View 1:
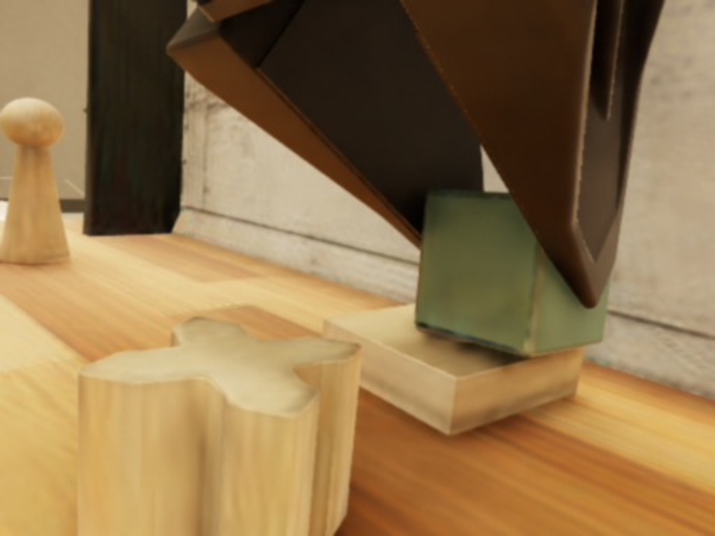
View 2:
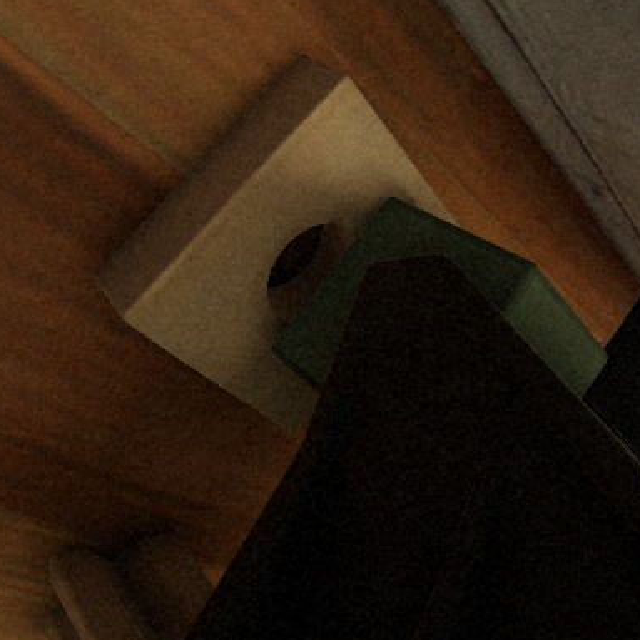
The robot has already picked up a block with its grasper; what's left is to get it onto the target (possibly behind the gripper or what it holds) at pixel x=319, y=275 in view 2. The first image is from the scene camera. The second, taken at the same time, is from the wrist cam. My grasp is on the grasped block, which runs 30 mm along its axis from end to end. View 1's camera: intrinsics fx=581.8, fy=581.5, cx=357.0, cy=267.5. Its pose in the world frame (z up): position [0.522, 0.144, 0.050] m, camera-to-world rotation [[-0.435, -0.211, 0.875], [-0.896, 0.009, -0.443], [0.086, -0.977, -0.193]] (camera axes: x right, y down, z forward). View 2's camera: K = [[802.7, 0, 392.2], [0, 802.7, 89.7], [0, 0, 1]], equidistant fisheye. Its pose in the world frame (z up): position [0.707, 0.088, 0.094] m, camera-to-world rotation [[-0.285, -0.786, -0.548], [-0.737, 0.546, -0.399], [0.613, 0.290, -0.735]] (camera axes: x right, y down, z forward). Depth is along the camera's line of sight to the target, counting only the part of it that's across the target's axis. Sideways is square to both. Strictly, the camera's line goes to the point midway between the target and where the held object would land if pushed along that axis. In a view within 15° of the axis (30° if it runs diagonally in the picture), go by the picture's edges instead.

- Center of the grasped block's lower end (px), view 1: [507, 335]
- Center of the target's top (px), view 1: [452, 329]
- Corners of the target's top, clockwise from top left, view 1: [322, 316], [447, 299], [586, 343], [460, 378]
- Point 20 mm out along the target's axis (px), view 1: [463, 244]
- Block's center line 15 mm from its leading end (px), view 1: [514, 266]
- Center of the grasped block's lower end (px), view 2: [380, 315]
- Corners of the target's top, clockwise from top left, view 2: [347, 73], [470, 236], [298, 435], [121, 320]
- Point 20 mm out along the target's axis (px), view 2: [405, 345]
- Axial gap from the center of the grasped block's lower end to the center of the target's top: 2 mm
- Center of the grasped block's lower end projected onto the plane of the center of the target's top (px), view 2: [371, 307]
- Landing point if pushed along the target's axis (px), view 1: [505, 346]
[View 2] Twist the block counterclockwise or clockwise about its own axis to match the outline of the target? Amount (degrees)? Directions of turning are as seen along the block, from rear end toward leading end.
2 deg clockwise
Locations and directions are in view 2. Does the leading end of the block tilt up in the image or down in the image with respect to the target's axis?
Down
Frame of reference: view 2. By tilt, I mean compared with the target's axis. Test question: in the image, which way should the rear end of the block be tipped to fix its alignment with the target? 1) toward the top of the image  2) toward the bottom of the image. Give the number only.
2
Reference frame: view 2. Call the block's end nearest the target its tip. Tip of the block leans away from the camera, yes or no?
Yes
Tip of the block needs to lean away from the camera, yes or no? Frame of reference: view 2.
No
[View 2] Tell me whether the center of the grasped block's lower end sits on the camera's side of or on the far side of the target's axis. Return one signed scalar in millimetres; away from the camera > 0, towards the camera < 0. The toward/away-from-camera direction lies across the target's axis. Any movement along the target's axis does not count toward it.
14
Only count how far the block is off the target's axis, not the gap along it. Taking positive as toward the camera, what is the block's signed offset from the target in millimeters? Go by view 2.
-14 mm
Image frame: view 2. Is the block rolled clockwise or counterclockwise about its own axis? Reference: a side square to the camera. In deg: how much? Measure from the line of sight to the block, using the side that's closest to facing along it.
5 deg clockwise
